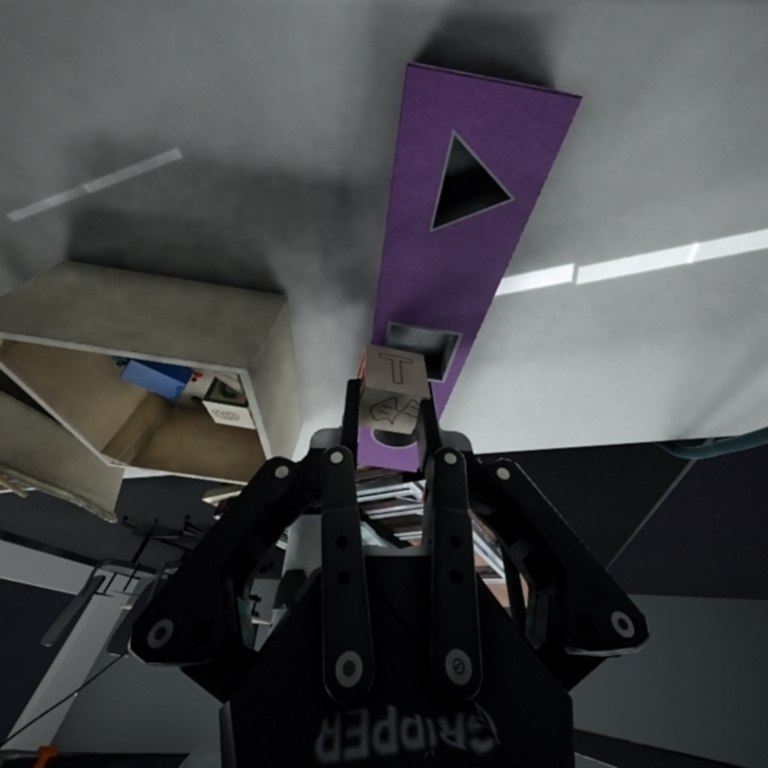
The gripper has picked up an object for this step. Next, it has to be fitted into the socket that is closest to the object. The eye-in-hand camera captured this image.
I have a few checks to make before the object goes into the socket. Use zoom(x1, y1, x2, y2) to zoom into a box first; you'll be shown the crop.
zoom(230, 270, 430, 470)
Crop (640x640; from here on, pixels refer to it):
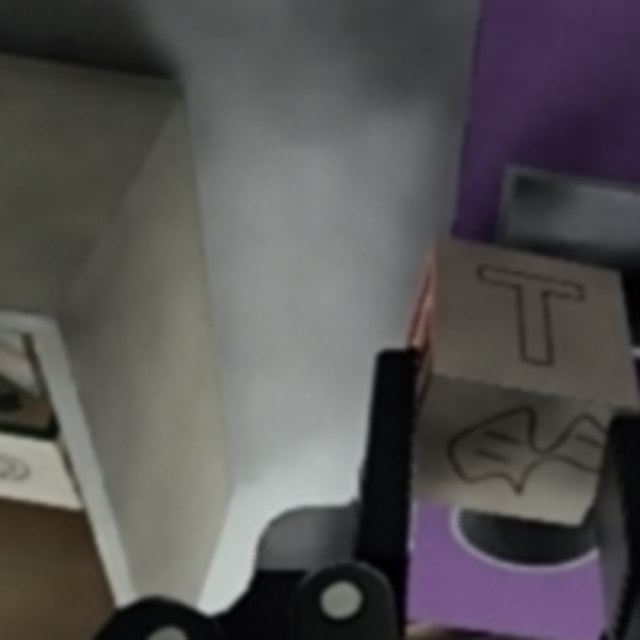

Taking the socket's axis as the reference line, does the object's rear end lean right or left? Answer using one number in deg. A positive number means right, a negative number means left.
5.6

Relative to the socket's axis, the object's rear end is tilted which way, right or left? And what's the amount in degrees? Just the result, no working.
Right, 5.6°

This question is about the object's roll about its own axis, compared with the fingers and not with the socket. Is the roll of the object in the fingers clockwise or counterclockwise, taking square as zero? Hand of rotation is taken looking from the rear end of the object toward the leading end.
Clockwise

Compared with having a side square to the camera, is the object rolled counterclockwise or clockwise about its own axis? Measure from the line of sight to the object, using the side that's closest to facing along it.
Clockwise

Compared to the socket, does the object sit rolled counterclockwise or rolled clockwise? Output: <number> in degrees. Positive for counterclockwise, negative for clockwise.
-7.6

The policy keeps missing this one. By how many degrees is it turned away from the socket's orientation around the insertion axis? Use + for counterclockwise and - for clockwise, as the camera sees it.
-7.6°

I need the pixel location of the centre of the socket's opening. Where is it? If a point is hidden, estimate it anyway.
[603, 271]

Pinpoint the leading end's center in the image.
[505, 317]

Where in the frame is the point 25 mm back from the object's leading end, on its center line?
[508, 433]

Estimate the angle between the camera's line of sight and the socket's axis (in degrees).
41.2°

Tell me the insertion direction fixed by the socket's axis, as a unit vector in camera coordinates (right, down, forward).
[0.09, -0.73, 0.68]

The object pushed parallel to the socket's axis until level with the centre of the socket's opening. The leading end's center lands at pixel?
[510, 274]

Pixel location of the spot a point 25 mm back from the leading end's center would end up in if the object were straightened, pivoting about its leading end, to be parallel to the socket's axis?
[491, 434]

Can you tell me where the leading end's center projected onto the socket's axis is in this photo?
[602, 315]

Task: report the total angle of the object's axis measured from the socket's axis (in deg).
5.6°
